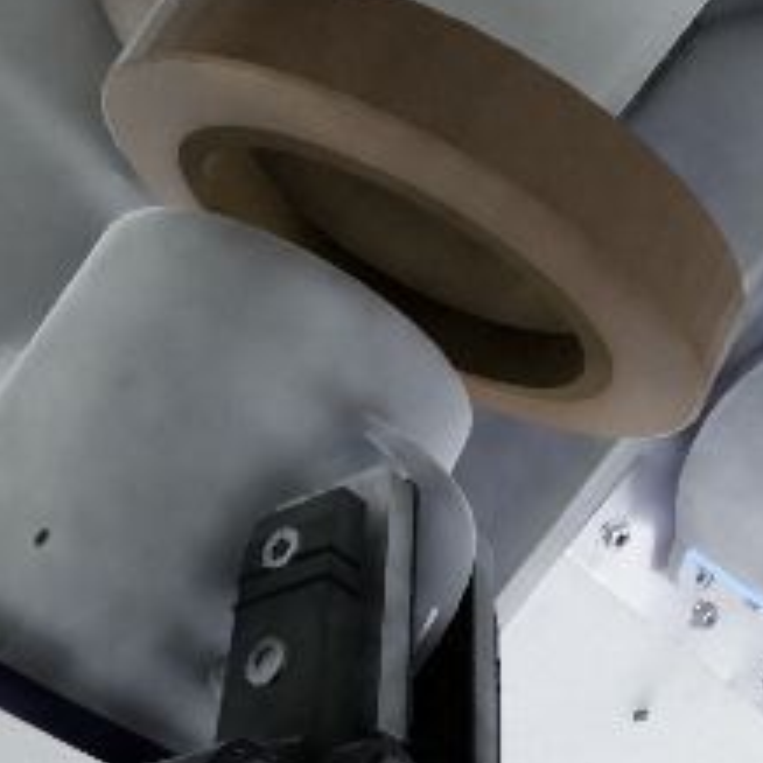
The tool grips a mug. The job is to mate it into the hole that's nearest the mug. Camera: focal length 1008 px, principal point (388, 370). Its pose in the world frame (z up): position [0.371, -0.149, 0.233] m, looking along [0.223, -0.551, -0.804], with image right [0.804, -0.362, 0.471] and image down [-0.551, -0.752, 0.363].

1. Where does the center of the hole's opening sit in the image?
(389, 280)
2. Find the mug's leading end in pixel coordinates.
(297, 324)
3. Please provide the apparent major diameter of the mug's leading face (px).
388 px
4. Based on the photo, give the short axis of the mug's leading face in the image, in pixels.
129 px
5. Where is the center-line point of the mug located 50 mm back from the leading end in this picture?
(168, 547)
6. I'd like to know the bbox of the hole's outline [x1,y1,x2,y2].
[203, 146, 585, 388]
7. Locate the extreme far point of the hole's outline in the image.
(358, 323)
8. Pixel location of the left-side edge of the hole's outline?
(202, 172)
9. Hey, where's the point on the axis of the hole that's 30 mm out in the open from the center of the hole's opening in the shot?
(315, 412)
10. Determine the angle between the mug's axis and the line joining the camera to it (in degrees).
71°
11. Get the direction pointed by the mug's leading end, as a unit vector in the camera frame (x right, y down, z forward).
[0.44, -0.83, 0.33]
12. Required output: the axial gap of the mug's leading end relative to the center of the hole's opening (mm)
15.0 mm
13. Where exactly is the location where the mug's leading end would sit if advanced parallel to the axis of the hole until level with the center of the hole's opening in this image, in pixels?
(333, 262)
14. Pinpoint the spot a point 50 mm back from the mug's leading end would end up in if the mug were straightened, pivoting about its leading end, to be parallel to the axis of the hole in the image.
(168, 548)
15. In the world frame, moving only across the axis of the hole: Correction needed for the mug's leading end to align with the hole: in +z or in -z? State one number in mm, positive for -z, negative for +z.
-12.8
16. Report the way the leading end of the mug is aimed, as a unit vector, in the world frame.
[0.89, 0.28, -0.36]
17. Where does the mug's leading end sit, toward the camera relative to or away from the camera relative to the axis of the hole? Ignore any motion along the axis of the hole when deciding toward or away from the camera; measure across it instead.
Away
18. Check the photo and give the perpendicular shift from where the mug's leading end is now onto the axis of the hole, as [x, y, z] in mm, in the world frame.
[5.1, -3.2, 12.8]
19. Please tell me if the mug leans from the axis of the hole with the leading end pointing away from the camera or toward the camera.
Away
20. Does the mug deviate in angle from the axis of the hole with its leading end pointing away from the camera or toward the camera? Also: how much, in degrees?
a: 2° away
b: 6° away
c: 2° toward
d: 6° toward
b
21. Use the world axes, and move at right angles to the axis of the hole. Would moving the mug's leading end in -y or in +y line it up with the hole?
-y
